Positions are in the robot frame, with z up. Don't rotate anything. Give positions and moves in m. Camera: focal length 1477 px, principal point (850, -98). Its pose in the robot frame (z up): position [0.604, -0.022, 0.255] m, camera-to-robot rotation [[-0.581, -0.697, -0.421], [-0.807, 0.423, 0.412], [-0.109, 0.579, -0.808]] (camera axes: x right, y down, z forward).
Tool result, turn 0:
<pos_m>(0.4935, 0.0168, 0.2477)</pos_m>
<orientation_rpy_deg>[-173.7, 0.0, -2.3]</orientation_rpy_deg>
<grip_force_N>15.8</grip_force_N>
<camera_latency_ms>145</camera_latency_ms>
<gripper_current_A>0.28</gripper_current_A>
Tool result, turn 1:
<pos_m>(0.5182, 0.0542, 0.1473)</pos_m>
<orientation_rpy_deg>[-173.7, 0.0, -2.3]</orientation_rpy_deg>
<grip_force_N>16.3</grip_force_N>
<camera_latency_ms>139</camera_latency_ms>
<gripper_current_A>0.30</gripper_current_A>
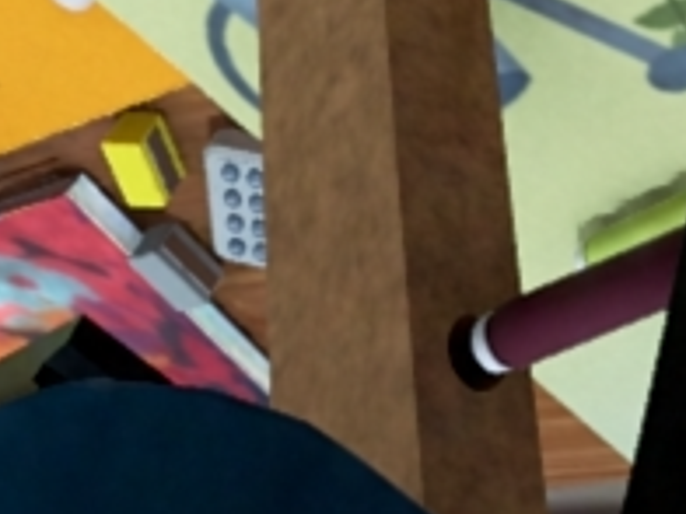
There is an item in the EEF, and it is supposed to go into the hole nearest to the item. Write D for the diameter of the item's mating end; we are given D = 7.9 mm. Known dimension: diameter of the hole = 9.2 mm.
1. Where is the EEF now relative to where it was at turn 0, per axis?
(0.0247, 0.0374, -0.1004)
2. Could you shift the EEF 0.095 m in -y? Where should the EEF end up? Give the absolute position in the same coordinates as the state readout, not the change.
(0.5182, -0.0408, 0.1473)
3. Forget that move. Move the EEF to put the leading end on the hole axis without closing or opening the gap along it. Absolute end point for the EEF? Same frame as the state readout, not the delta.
(0.5170, 0.0542, 0.1461)
